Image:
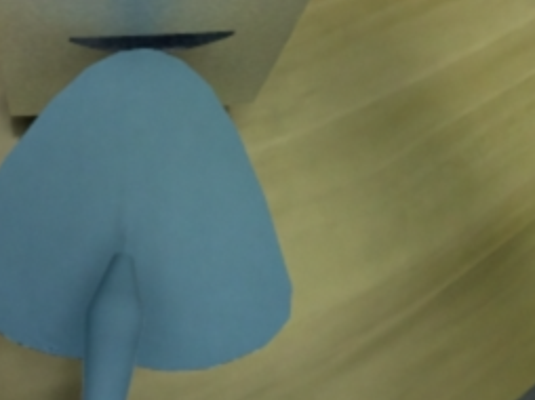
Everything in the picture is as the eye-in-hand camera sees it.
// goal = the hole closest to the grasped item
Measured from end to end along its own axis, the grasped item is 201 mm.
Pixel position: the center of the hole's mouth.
x=152, y=44

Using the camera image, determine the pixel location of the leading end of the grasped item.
x=151, y=50

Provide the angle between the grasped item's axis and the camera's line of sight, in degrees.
48.4

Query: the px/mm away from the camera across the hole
1.7

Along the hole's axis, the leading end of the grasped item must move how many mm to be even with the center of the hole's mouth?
2.0 mm

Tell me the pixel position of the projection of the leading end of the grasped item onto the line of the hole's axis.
x=153, y=50

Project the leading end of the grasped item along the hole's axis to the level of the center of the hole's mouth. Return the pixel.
x=151, y=44

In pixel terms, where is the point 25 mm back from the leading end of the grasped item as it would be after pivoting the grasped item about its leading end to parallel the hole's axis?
x=162, y=130

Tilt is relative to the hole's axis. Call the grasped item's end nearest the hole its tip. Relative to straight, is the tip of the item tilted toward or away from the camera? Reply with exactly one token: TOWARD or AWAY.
AWAY

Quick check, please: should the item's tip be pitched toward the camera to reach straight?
Yes

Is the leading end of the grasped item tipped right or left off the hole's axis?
right

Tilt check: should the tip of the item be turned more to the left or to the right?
left
